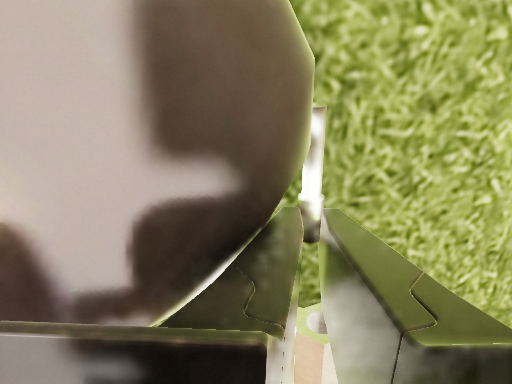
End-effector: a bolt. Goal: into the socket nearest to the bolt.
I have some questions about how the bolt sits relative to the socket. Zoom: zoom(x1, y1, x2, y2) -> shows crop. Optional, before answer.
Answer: zoom(110, 74, 420, 384)
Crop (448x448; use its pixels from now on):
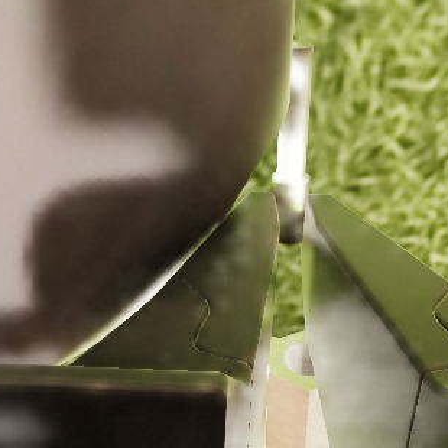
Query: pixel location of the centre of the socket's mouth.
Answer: (307, 358)
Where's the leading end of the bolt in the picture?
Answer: (287, 234)
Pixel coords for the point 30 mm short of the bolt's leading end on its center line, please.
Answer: (297, 51)
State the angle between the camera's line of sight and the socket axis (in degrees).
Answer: 48.2°
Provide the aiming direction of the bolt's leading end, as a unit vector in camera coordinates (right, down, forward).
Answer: [0.00, 0.91, 0.42]
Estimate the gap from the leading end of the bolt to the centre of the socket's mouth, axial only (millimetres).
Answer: 27 mm
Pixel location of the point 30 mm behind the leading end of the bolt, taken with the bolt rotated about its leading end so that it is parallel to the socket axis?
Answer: (296, 53)
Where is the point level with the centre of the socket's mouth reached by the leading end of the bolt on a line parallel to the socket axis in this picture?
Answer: (281, 363)
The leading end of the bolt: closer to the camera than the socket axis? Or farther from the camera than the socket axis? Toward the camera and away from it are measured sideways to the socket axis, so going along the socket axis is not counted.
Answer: closer
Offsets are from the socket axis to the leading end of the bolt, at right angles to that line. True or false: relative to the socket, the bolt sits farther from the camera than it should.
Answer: False
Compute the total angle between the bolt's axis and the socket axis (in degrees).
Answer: 2.3°
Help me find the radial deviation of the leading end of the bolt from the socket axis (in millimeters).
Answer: 5 mm
